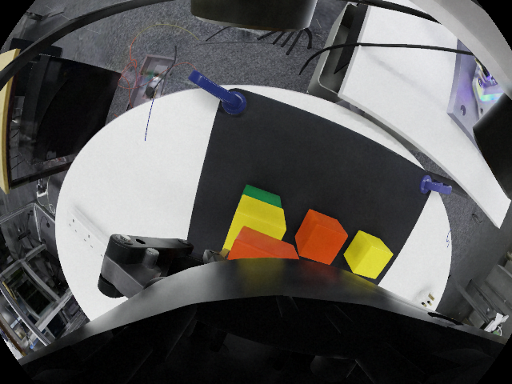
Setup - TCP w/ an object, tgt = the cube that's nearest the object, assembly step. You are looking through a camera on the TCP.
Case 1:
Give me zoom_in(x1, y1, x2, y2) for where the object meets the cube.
zoom_in(180, 190, 330, 340)
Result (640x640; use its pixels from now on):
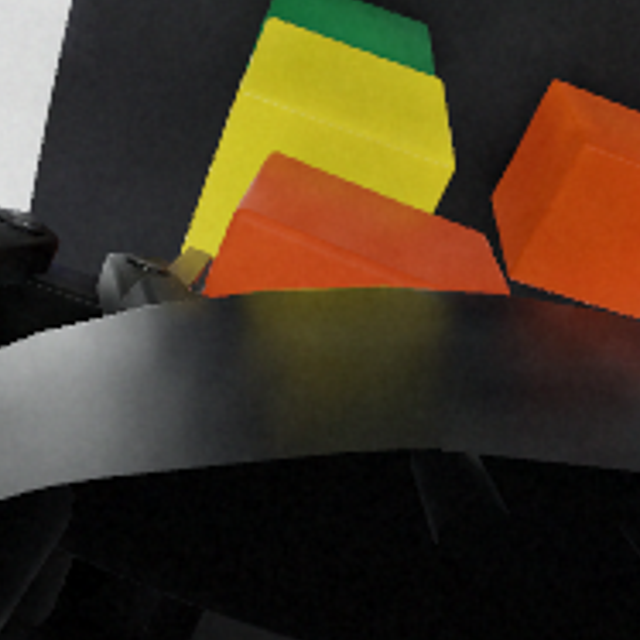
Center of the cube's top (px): (310, 221)
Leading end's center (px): (335, 293)
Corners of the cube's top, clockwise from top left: (239, 87), (458, 165), (373, 334), (175, 268)
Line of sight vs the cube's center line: 31.8 deg
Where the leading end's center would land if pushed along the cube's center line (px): (338, 264)
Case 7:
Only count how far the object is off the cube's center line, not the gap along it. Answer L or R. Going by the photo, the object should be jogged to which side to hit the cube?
L
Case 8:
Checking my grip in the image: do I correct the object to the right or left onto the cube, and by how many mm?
Left, 7 mm
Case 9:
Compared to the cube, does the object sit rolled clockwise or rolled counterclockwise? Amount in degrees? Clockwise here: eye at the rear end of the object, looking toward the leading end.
1.2 deg clockwise
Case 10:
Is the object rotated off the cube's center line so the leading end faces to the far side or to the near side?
Far side
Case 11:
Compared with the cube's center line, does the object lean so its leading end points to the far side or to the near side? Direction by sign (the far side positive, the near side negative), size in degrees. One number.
+15.3
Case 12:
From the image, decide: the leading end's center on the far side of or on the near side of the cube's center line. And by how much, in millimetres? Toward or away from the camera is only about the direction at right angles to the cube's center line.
11 mm to the far side
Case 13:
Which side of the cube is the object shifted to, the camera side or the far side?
The far side, 11 mm.
